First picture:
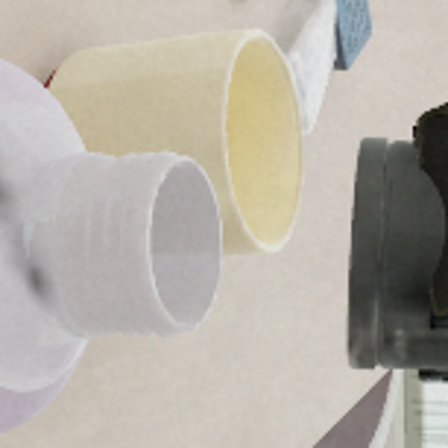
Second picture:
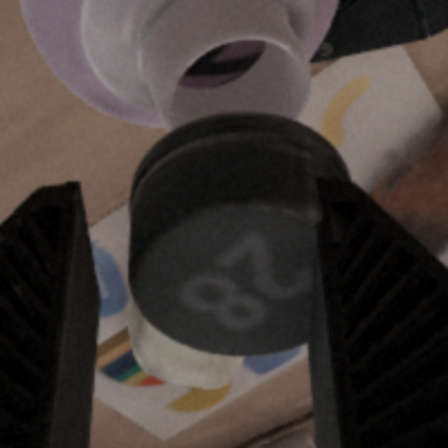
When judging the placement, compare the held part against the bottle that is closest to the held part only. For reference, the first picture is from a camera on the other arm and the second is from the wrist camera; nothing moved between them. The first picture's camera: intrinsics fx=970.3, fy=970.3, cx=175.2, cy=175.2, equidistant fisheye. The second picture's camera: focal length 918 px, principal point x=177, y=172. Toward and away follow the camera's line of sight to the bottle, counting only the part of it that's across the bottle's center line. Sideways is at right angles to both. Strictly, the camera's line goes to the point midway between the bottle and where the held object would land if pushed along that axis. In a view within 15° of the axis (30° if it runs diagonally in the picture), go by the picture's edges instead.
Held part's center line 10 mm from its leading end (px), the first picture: x=431, y=256
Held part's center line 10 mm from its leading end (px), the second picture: x=243, y=247
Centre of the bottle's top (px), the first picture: x=187, y=244
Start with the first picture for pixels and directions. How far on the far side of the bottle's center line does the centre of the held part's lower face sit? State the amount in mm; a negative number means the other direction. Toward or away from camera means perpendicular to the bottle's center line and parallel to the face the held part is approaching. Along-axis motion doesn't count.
5.6
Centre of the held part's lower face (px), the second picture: x=240, y=196
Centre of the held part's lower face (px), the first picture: x=356, y=252
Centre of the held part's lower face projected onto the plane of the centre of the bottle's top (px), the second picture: x=203, y=107
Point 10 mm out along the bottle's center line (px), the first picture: x=255, y=243
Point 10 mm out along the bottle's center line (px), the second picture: x=256, y=135
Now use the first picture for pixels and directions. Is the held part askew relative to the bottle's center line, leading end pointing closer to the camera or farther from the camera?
Closer
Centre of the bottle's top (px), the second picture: x=238, y=98
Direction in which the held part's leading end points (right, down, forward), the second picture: [0.02, -0.65, 0.76]
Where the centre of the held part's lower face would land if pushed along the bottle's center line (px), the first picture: x=204, y=254
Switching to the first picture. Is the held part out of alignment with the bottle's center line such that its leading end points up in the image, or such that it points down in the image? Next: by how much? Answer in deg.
3.8° up
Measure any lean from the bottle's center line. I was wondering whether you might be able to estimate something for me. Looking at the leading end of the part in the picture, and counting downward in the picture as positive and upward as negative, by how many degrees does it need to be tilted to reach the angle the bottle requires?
+3.8°
